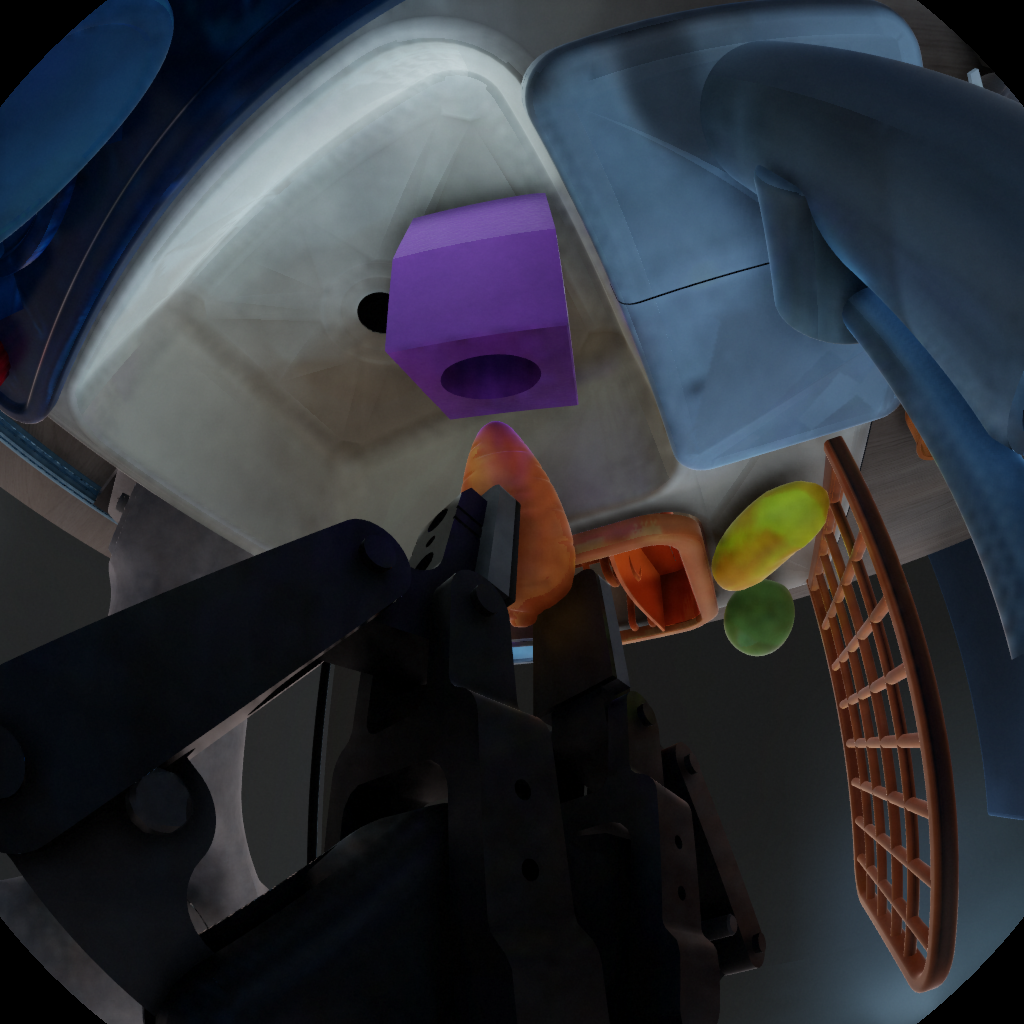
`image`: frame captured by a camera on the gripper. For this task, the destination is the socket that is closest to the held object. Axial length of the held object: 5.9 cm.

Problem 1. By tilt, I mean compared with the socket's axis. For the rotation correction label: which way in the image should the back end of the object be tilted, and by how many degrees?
Left, 6°
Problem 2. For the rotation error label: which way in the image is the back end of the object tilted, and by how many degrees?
Right, 6°
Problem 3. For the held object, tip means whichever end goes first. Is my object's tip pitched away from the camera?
Yes.
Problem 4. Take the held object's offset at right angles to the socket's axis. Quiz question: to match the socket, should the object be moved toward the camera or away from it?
Toward it
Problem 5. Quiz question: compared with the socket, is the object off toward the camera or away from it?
Away from it
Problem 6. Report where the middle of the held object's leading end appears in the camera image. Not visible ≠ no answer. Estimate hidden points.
(495, 423)
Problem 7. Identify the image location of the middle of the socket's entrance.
(491, 379)
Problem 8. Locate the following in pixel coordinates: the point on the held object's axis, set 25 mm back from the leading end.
(507, 503)
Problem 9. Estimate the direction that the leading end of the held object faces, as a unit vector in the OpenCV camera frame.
[-0.15, -0.95, 0.27]
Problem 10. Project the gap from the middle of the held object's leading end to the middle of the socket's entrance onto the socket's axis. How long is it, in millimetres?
6 mm
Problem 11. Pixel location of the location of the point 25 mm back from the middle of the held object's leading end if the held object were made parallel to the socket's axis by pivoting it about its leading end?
(499, 507)
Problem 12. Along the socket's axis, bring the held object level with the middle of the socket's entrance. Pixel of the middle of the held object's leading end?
(494, 403)
